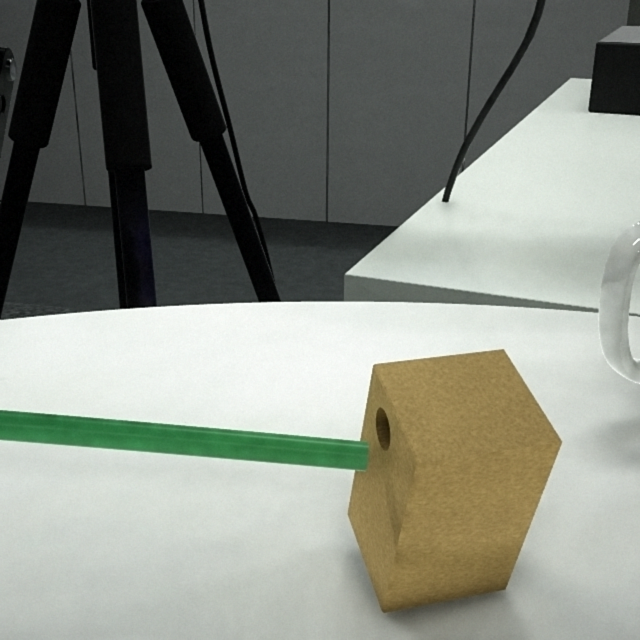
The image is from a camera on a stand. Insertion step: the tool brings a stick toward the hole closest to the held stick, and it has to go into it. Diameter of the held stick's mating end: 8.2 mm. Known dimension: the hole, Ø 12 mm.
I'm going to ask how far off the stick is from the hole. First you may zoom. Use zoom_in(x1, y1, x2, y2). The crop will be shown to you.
zoom_in(270, 390, 420, 540)
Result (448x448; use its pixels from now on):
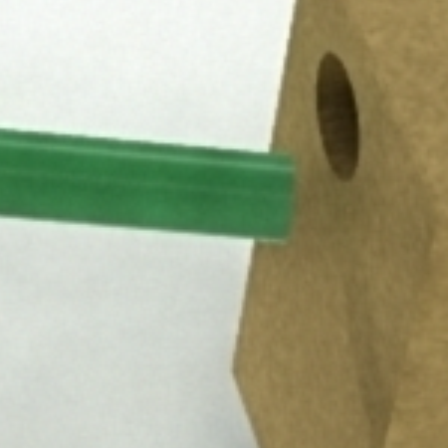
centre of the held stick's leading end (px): (288, 198)
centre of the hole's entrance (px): (337, 117)
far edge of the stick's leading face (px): (283, 200)
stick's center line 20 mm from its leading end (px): (70, 180)
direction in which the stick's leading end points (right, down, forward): [1.00, 0.09, 0.05]
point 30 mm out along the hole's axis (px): (15, 160)
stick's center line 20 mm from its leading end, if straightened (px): (76, 228)
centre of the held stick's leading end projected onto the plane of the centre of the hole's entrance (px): (336, 191)

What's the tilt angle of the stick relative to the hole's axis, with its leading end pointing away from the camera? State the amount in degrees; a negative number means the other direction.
-10

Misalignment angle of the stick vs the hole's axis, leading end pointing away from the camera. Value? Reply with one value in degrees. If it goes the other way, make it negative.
-10

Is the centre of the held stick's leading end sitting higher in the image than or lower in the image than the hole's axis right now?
lower

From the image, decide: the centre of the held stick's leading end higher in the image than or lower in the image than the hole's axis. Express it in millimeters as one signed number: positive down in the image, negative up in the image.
6.7

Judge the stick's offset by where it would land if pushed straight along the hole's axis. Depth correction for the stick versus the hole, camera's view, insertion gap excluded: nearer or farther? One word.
nearer

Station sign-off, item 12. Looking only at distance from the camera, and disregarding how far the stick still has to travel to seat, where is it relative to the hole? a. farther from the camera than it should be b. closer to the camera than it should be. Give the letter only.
a

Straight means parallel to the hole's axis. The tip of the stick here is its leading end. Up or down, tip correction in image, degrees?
Up 12°
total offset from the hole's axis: 7.5 mm
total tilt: 16 deg
